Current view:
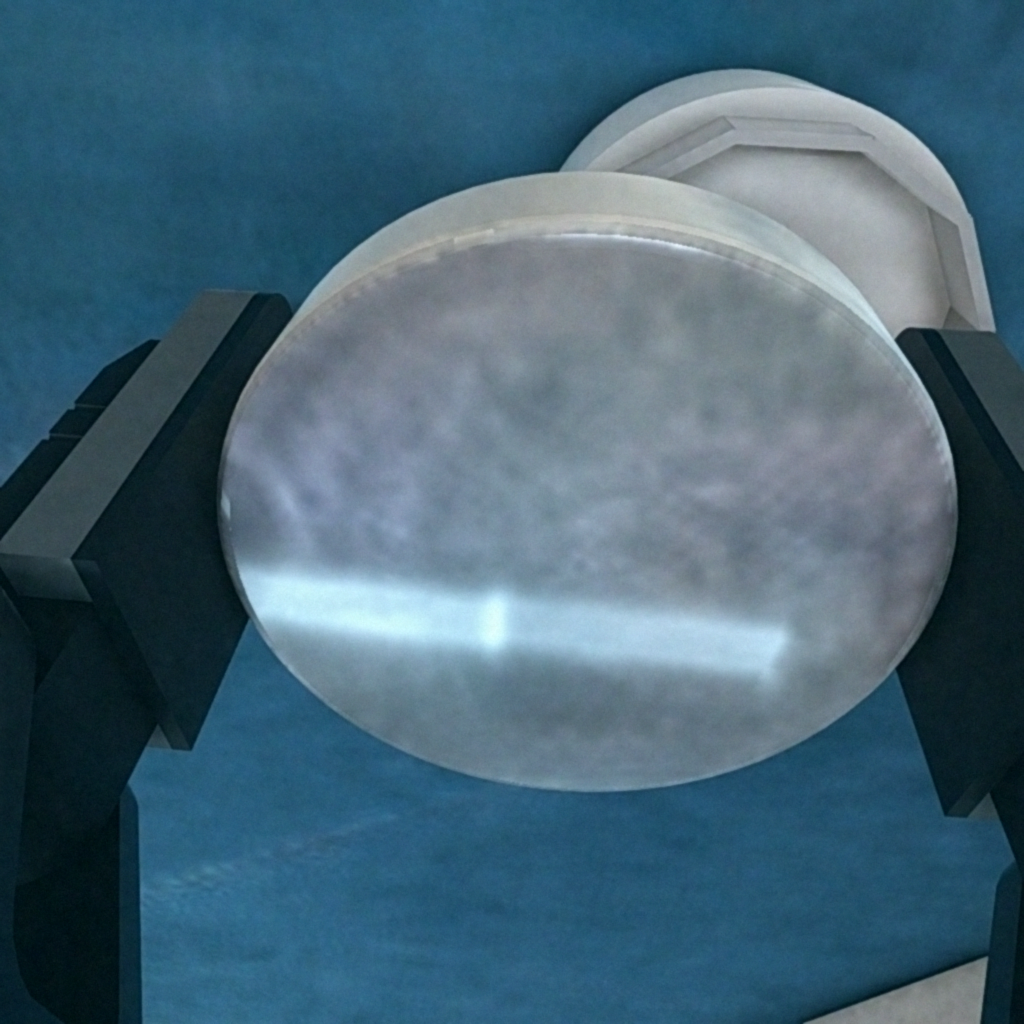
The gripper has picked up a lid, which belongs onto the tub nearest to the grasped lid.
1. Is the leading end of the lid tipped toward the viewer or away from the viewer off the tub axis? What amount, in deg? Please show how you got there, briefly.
If it were straight, the lid would be seen about 33° from end-on
It's seen about 36° from end-on
Its rear end leans 36 - 33 = 3° away from the viewer, so its leading end points toward the viewer
=> toward, 3°
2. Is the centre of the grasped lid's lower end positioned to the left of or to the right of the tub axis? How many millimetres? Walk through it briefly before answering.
Leading end at [574, 496], tub at [750, 371]
Gap along the axis ≈ 24.6 mm
Pushed straight on, it lands at [576, 385]
Its miss has a component of 172.8 px to the left
Scale that way ≈ 8.73 px/mm
Offset = 172.8 / 8.73 = 19.8 mm
=> left, 19.8 mm
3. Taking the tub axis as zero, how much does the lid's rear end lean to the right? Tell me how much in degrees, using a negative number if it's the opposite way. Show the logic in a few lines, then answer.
Leading end at [574, 496]
10 mm back along its center line: [571, 567]
If it were straight, that would be at [572, 561]
The difference has a component of 2.7 px to the left
At about 11.91 px/mm, that's 2.7 / 11.91 = 0.2 mm
Its rear end leans asin(0.2 / 10) = 1° that way, so its leading end points to the right
=> -1
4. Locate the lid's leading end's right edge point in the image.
[909, 437]
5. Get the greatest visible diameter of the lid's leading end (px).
646 px
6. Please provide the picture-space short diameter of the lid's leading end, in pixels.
532 px
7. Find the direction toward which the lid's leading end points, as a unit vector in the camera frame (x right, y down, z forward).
[0.08, -0.61, 0.79]
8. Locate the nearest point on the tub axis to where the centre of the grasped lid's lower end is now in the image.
[796, 482]
